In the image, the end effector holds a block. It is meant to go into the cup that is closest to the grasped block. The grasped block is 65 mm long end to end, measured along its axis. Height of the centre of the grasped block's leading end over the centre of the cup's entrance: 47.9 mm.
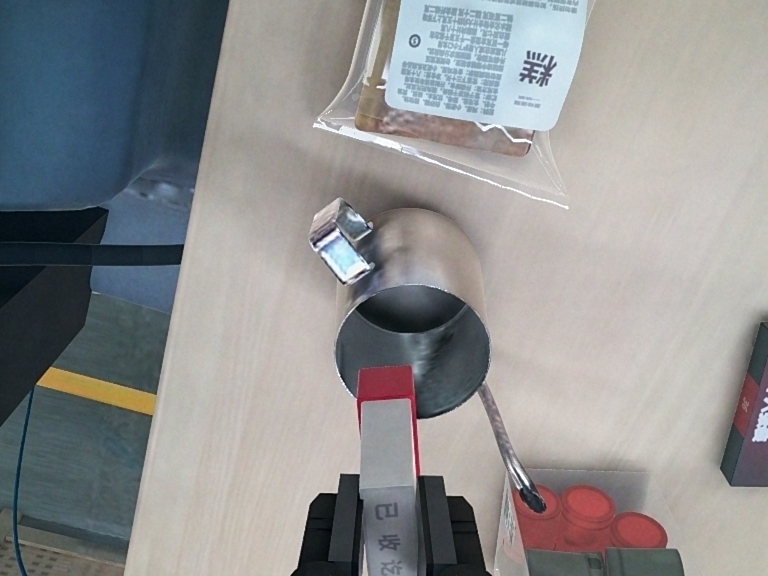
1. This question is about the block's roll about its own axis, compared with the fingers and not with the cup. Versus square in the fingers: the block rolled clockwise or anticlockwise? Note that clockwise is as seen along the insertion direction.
Anticlockwise
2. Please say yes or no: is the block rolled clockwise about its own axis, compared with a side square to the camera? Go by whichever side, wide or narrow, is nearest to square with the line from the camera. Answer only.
No
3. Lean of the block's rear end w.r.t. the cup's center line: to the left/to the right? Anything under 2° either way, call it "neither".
neither
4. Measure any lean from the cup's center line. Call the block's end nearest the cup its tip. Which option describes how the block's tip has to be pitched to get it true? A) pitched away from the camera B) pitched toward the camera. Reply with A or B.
B
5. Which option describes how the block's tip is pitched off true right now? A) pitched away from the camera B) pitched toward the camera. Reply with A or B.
A
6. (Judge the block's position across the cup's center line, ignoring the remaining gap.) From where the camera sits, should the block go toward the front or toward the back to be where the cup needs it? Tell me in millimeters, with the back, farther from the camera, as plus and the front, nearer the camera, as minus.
+4.0 mm
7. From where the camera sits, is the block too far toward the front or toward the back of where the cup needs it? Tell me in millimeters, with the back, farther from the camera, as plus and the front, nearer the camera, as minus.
-4.0 mm
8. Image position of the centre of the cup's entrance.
[412, 355]
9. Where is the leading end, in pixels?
[389, 418]
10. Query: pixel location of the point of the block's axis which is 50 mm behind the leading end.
[390, 507]
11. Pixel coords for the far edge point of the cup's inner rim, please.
[413, 419]
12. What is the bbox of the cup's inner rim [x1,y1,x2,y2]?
[336, 285, 489, 418]
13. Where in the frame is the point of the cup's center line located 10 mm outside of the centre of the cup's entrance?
[413, 368]
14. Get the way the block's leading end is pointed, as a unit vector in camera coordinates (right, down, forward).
[0.00, -0.31, 0.95]
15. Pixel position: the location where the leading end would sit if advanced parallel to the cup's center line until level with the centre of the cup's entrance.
[390, 346]
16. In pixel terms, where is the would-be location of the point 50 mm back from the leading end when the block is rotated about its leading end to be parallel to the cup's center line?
[388, 526]
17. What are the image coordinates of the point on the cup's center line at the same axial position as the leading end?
[415, 427]
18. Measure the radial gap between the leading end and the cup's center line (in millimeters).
9.7 mm
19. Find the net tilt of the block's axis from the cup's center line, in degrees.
7.4°
